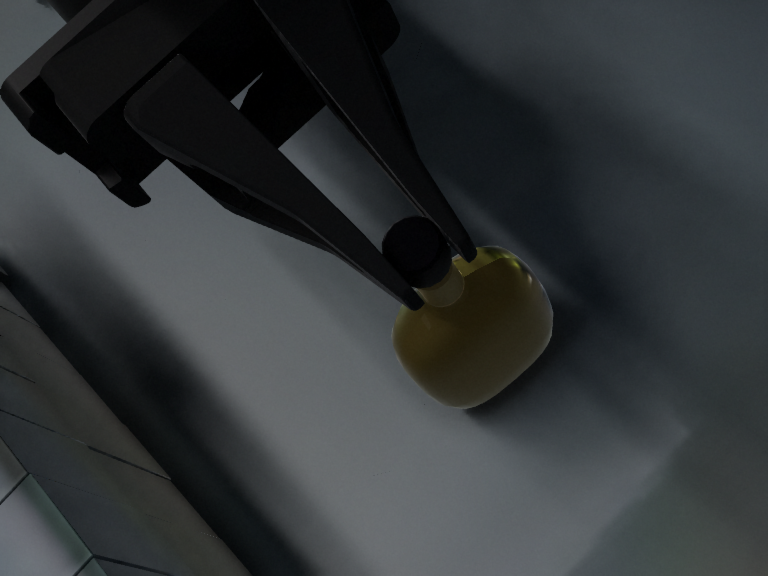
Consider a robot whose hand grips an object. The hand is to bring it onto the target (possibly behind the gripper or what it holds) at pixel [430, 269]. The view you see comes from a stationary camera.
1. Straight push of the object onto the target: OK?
No. Tilt the object's back end 5.6° left and 7.9° up in the image, pivoting on its bottom. Then slide it straight on.
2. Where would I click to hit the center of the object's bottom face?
(422, 259)
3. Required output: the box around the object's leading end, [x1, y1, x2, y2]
[392, 230, 452, 289]
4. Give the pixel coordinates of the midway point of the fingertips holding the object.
(443, 278)
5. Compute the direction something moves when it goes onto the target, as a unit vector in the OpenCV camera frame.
[0.31, 0.36, 0.88]
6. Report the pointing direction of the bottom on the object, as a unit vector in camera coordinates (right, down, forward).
[0.22, 0.24, 0.95]
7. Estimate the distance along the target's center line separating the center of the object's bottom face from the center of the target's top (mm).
7 mm
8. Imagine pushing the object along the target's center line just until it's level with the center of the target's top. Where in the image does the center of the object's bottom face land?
(430, 269)
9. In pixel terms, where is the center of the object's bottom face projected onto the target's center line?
(423, 259)
